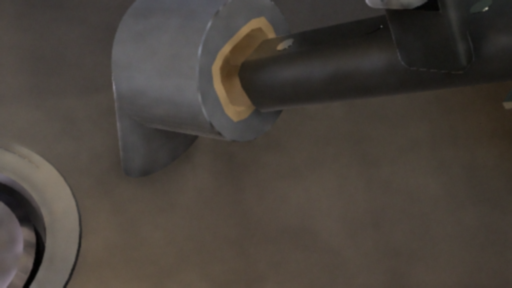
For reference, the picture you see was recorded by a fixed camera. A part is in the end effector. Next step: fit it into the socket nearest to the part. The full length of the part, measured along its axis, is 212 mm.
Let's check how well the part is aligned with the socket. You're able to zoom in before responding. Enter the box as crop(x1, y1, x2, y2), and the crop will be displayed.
crop(200, 0, 470, 270)
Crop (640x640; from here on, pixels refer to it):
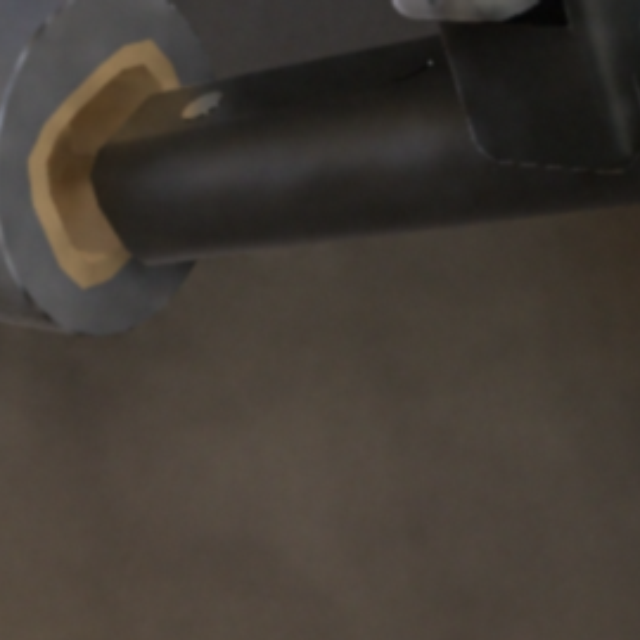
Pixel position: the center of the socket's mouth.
x=116, y=162
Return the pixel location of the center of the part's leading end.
x=155, y=177
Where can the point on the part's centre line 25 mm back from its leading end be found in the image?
x=271, y=156
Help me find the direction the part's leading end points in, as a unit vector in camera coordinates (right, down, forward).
[-0.66, 0.06, 0.75]
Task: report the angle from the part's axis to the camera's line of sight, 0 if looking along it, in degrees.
43
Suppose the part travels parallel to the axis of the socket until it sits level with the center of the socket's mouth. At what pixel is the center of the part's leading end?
x=132, y=174
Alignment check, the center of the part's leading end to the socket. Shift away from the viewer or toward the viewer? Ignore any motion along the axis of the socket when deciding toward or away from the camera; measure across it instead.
Toward
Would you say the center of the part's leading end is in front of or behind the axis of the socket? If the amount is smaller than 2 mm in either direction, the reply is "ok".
Behind
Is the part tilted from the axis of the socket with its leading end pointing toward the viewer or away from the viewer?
Away
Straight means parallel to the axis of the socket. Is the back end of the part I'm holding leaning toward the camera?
Yes.
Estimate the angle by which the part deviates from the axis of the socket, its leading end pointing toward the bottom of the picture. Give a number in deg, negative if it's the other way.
+11
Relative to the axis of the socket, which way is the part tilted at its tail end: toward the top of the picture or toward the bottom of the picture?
Up
